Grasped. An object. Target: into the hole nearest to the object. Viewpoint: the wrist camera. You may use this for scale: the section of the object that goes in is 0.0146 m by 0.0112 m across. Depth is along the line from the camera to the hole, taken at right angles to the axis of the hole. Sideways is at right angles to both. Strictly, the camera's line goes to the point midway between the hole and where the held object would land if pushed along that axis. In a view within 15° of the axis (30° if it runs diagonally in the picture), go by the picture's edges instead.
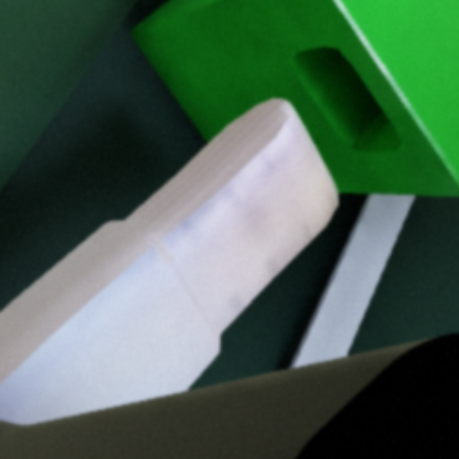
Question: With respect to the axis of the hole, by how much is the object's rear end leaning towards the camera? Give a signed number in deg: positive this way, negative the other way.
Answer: -1.2
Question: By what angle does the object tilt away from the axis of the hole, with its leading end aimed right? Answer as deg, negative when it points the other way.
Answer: +1.9
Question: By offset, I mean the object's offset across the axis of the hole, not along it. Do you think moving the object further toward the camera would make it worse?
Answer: Yes
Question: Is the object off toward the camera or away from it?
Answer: toward
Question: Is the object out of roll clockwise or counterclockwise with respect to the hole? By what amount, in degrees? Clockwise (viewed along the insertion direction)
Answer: clockwise, 10.0 degrees
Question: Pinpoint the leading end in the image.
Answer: (305, 145)
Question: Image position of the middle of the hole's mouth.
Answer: (344, 101)
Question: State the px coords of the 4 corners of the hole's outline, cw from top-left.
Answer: (283, 55), (337, 43), (410, 150), (350, 152)
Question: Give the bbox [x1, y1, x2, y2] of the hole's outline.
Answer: [283, 43, 410, 152]
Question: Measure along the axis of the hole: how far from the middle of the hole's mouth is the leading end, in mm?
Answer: 8.7 mm
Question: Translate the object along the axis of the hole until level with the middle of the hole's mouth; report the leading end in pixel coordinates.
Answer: (352, 96)
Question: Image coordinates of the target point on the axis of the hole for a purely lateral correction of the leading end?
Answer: (297, 149)
